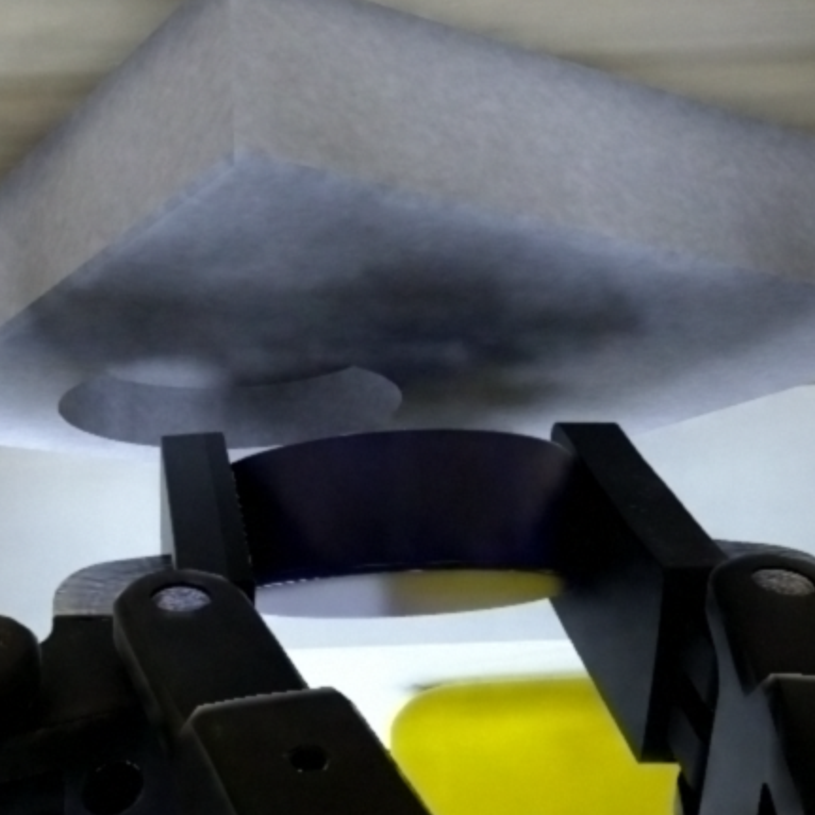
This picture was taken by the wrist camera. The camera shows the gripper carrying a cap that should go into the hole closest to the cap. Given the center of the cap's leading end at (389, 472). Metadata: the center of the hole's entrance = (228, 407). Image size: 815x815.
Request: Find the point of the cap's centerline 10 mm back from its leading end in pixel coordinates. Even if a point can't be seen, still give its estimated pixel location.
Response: (396, 559)
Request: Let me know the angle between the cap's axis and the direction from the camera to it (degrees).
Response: 78
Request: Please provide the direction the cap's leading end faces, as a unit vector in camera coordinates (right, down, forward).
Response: [-0.03, -0.96, 0.27]
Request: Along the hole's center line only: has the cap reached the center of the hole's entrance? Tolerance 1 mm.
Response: no
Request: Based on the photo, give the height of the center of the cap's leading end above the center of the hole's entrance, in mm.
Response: 9.7
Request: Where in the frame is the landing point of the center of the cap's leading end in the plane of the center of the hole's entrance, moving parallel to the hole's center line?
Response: (384, 390)
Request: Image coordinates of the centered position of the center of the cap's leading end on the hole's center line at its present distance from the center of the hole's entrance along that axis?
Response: (231, 486)
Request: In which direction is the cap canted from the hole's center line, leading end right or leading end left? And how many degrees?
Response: 1° left
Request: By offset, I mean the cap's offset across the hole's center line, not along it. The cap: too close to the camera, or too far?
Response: Too close
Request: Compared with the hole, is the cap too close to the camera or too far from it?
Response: Too close
